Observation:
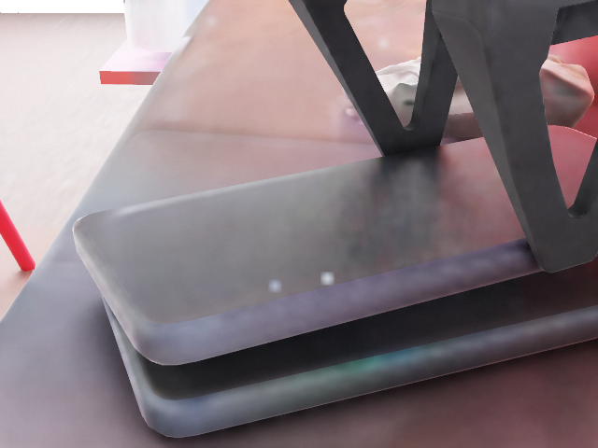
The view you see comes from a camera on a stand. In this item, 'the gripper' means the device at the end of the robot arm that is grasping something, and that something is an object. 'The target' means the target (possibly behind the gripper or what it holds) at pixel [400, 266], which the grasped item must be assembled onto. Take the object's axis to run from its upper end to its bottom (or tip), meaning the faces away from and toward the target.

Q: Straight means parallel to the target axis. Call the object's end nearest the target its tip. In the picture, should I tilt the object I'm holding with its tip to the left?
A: Yes
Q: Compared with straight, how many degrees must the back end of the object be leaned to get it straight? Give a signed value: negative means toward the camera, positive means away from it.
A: -6°
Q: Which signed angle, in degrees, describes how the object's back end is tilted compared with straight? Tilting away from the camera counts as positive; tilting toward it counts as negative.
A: +6°
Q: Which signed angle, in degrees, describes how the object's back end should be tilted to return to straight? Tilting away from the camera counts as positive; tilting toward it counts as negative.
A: -6°
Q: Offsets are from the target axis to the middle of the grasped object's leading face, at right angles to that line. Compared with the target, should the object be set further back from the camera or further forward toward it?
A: Further back
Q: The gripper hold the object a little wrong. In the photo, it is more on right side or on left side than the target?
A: Left side
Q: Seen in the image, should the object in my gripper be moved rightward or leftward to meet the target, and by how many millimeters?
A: Rightward, 3.2 mm
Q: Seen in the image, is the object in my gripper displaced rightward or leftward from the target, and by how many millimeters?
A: Leftward, 3.2 mm
